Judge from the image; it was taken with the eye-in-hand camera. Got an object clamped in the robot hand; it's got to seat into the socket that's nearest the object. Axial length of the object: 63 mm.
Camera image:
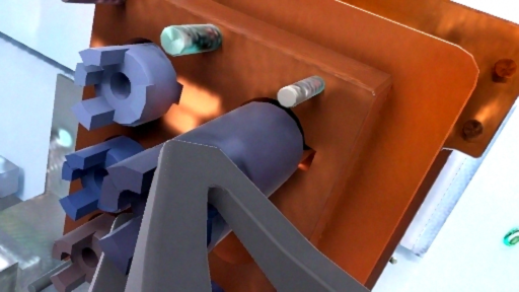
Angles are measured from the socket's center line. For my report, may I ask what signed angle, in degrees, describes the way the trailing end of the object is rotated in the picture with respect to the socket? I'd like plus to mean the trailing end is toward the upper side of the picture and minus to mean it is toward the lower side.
-3°
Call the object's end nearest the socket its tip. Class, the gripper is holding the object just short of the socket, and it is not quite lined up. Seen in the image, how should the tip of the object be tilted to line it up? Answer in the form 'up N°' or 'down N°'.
down 3°
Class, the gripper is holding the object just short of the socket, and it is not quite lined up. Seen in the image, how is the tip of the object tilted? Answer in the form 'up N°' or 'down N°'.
up 3°
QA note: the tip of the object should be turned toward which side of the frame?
Left
